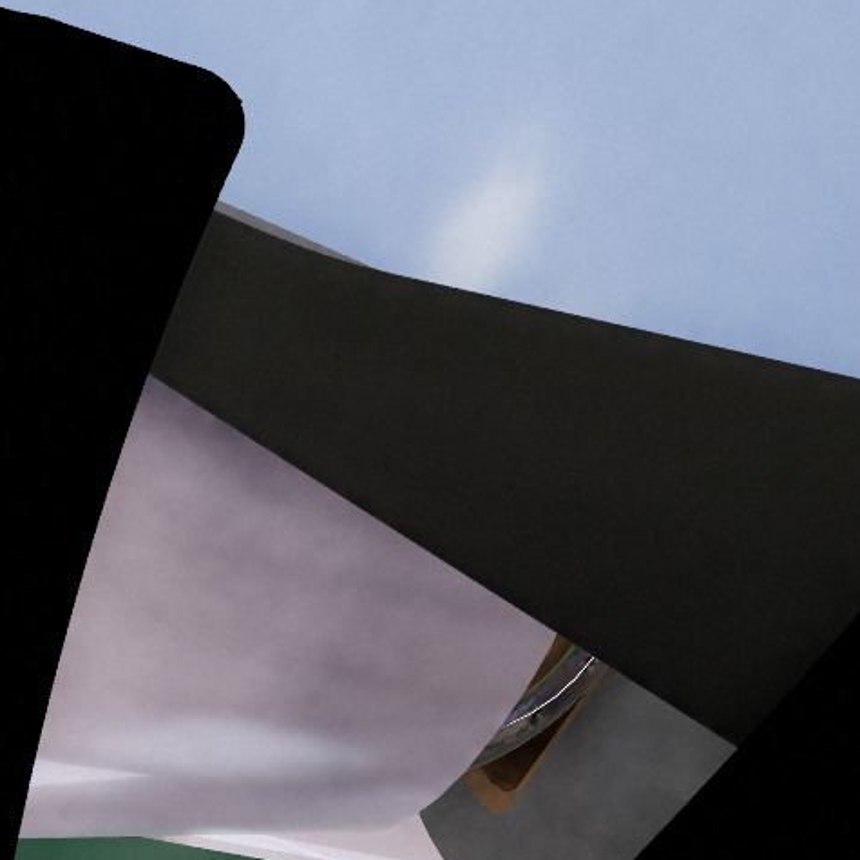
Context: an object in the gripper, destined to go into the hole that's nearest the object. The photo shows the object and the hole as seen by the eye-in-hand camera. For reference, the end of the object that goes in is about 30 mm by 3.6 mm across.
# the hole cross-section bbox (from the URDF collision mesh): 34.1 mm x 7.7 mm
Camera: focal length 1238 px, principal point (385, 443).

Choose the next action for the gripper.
Swing the object's back end 4 deg farther from the camera, pivoting on its leading end. Turn it 2 deg clockwise, as seen from its back end. Shift the object 4.1 mm farther from the camera. Then push it straight in.
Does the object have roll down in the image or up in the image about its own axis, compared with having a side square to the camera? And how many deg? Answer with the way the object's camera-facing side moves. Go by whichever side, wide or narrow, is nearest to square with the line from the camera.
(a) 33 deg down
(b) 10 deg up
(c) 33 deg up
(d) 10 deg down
a
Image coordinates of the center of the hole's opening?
(576, 646)
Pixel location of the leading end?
(604, 653)
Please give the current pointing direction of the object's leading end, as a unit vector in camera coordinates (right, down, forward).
[0.71, 0.20, 0.68]
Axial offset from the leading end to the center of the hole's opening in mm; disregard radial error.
0.6 mm
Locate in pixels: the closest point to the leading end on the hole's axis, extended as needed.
(571, 645)
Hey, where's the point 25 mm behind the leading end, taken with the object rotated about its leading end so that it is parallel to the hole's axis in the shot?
(403, 626)
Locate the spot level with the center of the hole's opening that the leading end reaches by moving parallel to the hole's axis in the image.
(608, 653)
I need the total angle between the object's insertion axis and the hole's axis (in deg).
4
